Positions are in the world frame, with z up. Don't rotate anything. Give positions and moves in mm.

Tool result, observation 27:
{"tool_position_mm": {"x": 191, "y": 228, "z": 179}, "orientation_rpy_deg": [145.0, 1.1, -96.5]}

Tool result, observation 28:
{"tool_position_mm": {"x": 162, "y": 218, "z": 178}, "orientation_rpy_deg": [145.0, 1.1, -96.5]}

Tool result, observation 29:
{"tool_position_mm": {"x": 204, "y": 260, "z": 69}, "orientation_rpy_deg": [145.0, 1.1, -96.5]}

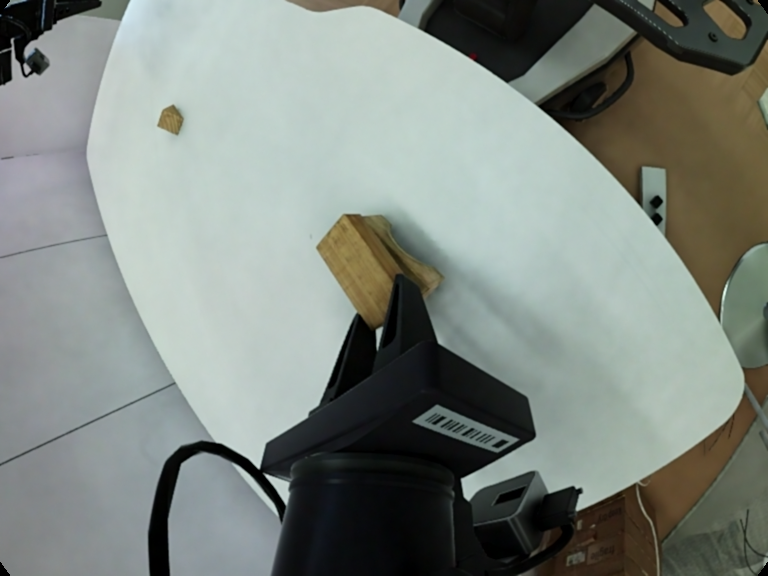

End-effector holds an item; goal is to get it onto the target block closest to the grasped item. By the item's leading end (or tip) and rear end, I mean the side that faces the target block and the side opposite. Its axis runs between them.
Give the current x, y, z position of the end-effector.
{"x": 204, "y": 260, "z": 69}
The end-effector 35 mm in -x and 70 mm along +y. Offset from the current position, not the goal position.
{"x": -35, "y": 70, "z": 0}
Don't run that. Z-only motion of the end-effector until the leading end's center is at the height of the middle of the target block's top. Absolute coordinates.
{"x": 204, "y": 260, "z": 63}
